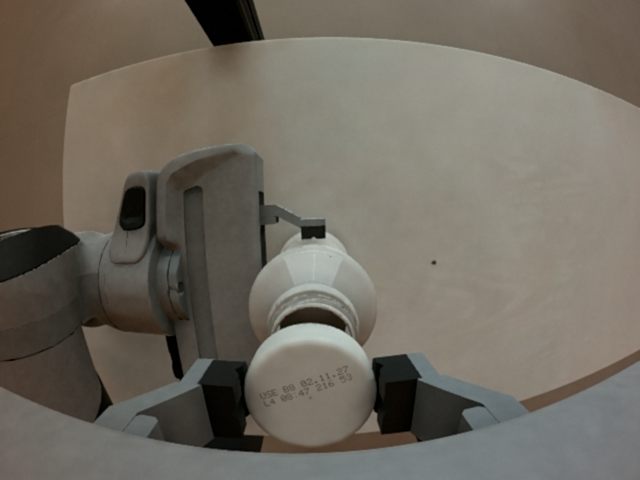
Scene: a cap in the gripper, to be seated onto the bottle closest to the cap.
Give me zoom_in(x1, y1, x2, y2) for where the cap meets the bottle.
zoom_in(180, 260, 400, 480)
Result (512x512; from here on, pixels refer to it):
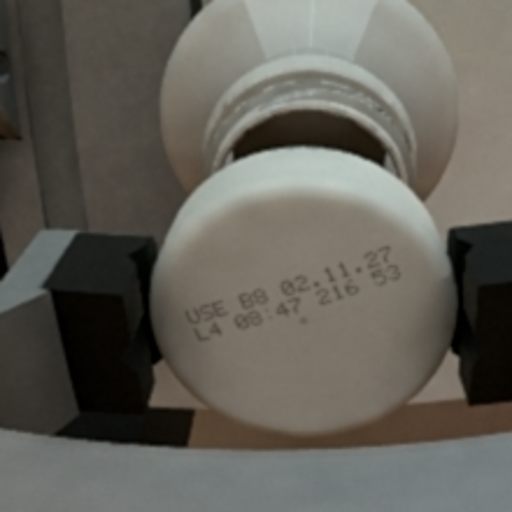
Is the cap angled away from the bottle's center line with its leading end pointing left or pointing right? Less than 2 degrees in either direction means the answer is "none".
none
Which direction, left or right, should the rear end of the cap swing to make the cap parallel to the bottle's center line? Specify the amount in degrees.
0 degrees
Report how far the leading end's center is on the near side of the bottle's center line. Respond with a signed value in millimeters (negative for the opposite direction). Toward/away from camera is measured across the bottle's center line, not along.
-1.9
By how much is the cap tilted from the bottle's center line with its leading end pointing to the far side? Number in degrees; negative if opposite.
6
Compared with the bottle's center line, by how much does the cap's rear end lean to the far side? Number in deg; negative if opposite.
-6
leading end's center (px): (303, 278)
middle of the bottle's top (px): (308, 196)
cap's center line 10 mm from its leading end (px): (303, 313)
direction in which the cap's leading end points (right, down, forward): [-0.02, 0.00, 1.00]
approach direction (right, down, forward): [-0.02, -0.10, 1.00]
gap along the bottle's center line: 23.3 mm
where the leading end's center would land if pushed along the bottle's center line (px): (305, 205)
